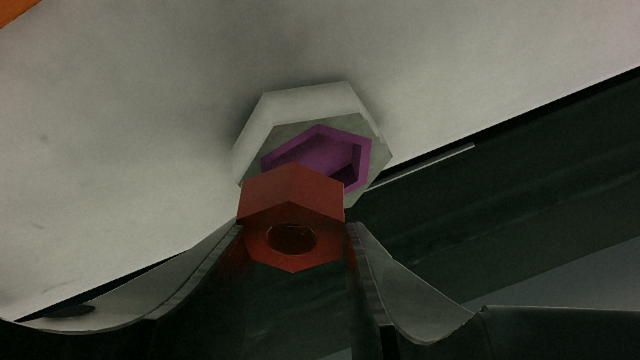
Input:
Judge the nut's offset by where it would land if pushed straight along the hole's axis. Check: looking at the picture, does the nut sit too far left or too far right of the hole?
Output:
Too far left
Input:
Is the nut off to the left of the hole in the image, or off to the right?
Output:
It's off to the left.
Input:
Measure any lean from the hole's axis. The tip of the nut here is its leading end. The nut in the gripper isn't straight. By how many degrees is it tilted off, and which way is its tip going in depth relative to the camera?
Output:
4.3°, tip away from the camera
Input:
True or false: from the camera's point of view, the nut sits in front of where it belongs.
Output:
True
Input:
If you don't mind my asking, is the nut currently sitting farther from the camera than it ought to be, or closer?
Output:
closer
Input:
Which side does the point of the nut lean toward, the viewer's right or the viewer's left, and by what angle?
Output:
The viewer's right, 14.5°
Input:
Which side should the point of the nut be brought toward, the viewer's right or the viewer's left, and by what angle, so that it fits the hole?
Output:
The viewer's left, 14.5°
